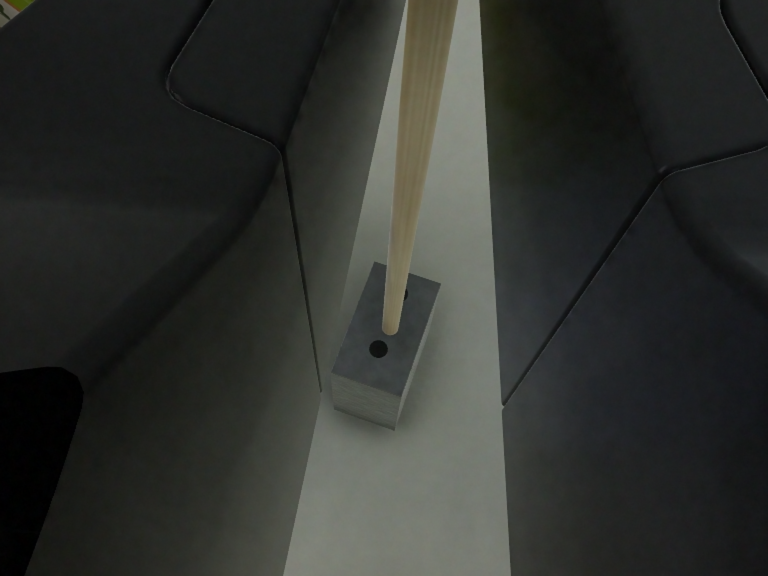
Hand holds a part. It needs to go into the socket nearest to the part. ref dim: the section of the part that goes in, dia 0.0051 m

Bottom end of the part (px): (390, 327)
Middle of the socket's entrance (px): (378, 349)
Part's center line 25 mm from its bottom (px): (393, 305)
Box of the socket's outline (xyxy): [369, 340, 387, 358]
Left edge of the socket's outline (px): (369, 348)
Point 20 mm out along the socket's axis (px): (380, 326)
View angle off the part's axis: 14.6°
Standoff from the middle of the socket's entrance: 9.1 mm
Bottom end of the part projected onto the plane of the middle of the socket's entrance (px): (388, 337)
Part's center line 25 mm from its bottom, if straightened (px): (393, 296)

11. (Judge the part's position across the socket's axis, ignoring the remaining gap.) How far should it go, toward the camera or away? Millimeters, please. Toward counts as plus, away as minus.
+4.1 mm

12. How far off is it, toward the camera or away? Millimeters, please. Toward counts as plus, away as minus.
-4.1 mm

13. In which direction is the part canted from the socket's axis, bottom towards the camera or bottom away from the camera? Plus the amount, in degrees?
5.9° away

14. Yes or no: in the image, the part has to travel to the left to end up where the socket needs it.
Yes
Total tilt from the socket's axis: 5.9°
